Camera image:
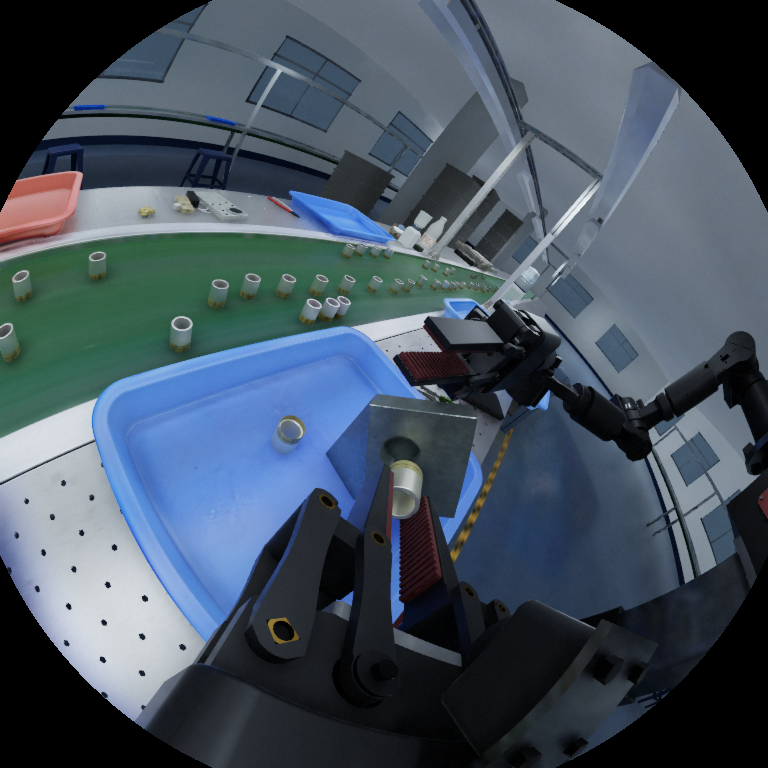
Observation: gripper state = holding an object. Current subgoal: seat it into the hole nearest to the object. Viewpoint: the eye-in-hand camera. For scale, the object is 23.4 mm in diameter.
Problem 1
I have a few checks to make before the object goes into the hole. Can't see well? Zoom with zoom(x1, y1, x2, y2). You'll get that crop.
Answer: zoom(340, 410, 450, 520)
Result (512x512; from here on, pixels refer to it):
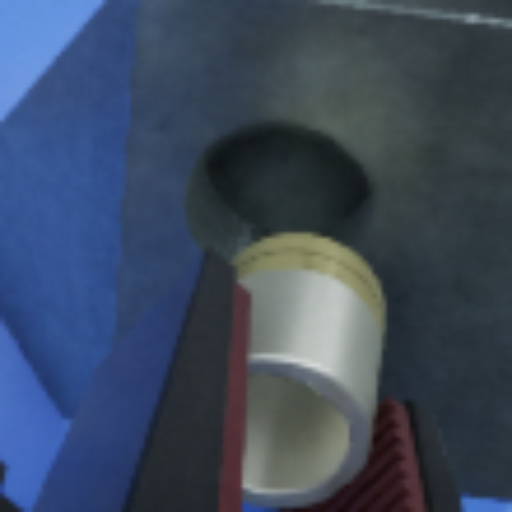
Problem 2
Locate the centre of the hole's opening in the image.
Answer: (278, 209)
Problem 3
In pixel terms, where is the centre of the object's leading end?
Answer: (300, 306)
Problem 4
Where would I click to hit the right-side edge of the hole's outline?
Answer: (372, 228)
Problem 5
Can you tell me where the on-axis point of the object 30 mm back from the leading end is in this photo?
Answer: (272, 436)
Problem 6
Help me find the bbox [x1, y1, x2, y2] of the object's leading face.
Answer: [216, 232, 384, 375]
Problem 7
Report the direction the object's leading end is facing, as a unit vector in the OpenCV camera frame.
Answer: [0.17, -0.24, 0.96]
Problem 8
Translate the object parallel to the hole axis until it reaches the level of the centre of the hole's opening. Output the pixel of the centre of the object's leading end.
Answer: (310, 250)
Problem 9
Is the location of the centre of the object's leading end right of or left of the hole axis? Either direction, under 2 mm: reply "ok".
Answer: Right
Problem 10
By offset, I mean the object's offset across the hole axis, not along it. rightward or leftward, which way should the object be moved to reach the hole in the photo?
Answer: leftward
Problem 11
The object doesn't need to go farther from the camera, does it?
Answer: No, it doesn't.
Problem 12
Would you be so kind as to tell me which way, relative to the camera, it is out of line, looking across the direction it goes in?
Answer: Away from the camera
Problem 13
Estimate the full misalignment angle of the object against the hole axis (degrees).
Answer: 1°
